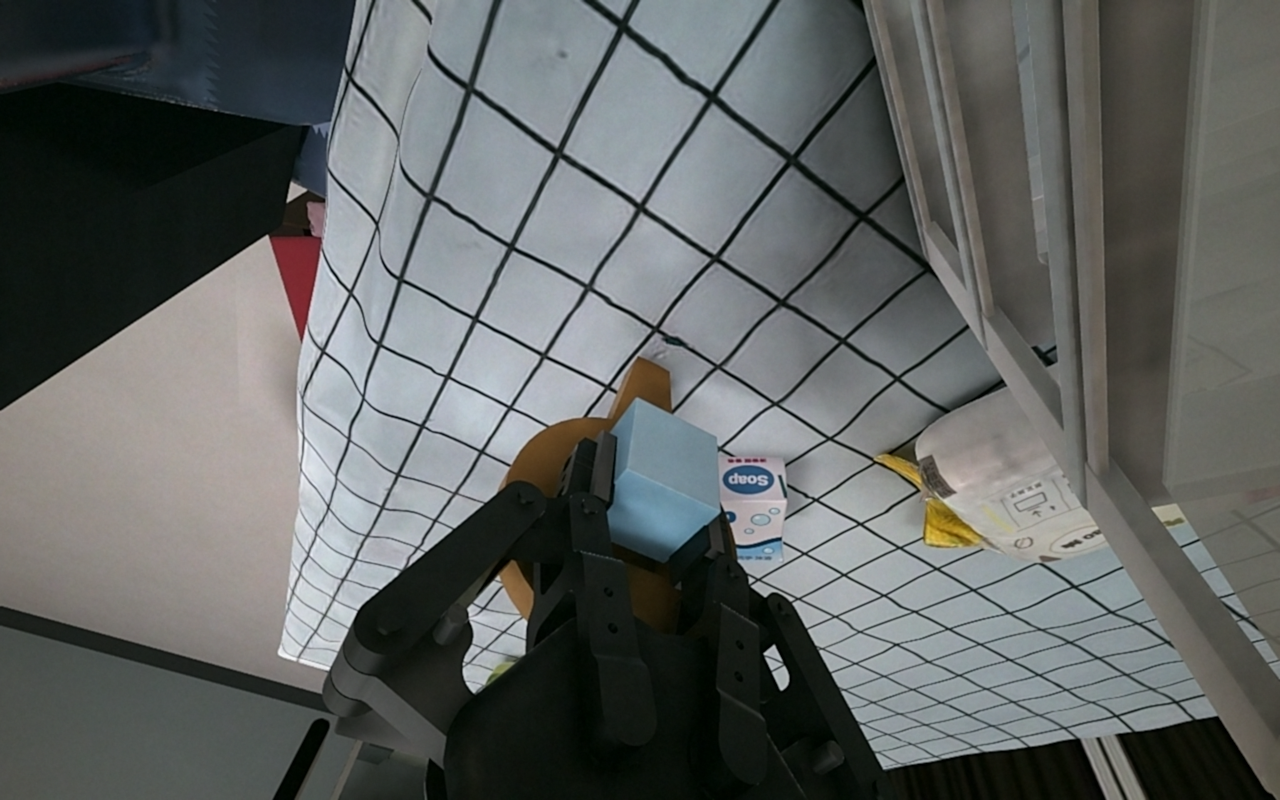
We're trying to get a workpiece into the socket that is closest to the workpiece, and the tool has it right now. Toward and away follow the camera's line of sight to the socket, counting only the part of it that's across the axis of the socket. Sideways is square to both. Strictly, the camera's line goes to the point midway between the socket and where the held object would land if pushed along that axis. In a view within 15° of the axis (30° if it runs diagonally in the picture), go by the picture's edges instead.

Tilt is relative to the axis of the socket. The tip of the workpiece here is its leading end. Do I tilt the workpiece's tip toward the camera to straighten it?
No.

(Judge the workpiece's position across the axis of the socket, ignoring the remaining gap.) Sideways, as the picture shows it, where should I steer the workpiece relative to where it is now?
Further right

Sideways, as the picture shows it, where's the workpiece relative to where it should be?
Too far left
